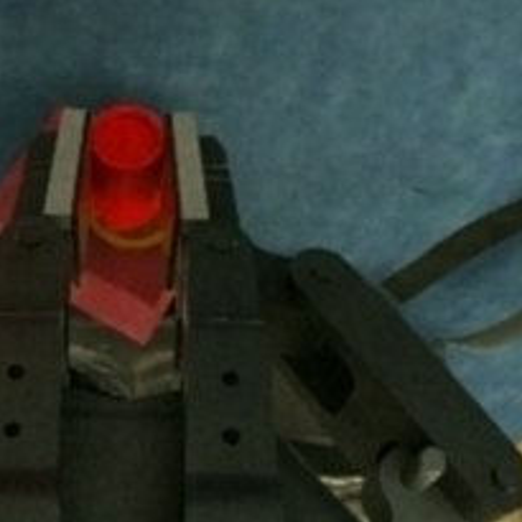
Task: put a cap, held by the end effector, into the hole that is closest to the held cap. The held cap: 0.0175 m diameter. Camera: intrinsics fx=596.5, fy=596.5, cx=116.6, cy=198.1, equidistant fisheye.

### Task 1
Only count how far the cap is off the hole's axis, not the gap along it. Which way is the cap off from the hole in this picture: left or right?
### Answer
left
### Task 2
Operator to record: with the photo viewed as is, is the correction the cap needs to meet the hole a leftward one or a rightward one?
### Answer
Rightward
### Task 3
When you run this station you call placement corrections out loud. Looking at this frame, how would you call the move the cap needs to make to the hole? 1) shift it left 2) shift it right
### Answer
2
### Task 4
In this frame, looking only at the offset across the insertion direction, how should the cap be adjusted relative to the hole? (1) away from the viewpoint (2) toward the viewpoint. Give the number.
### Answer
1
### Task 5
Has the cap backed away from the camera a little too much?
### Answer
No
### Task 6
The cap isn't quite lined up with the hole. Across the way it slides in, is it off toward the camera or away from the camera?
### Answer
toward
